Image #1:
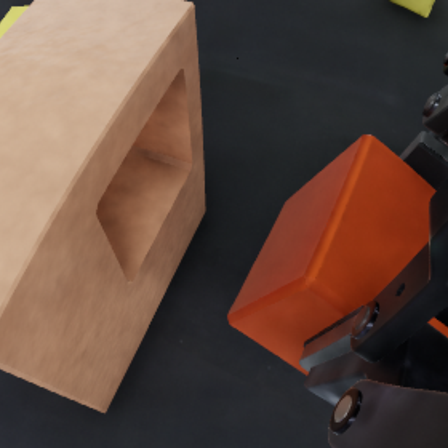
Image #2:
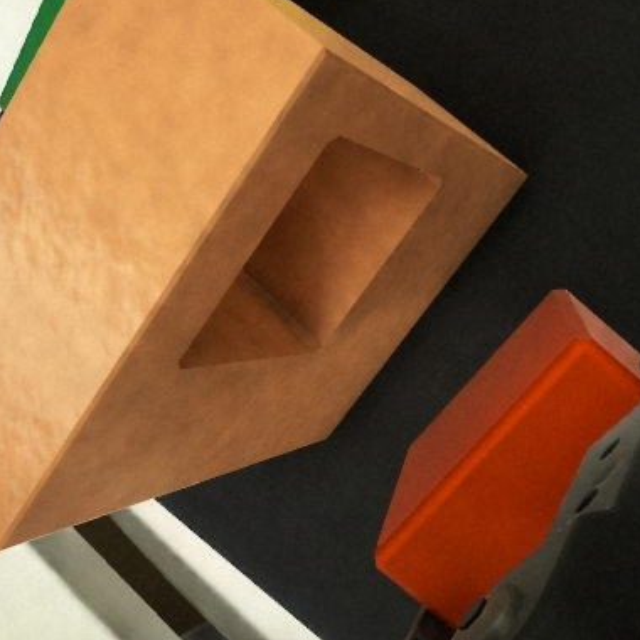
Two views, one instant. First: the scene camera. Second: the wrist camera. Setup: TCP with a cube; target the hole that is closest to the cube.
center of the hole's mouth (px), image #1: (154, 182)
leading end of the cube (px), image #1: (292, 229)
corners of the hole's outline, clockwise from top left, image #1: (183, 64), (192, 167), (129, 286), (94, 210)
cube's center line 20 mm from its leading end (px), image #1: (348, 271)
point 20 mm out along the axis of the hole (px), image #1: (219, 205)
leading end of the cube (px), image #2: (475, 403)
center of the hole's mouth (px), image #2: (325, 264)
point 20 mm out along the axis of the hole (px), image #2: (396, 329)
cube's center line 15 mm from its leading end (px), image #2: (537, 455)
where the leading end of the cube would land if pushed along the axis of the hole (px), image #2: (320, 262)
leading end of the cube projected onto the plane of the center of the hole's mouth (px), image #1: (154, 177)

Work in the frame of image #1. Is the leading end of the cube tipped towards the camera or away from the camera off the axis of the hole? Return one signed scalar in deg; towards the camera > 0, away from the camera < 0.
+15

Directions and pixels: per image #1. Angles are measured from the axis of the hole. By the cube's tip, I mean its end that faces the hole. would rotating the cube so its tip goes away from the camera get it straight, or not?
yes

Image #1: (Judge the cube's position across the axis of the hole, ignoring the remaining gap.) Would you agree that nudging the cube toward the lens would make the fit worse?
Yes

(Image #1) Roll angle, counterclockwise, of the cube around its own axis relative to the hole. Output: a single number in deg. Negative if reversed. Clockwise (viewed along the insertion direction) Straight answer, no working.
-3

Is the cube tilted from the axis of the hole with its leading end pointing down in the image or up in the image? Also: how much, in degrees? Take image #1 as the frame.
12° up

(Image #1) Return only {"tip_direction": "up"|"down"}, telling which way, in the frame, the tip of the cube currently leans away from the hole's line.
{"tip_direction": "up"}
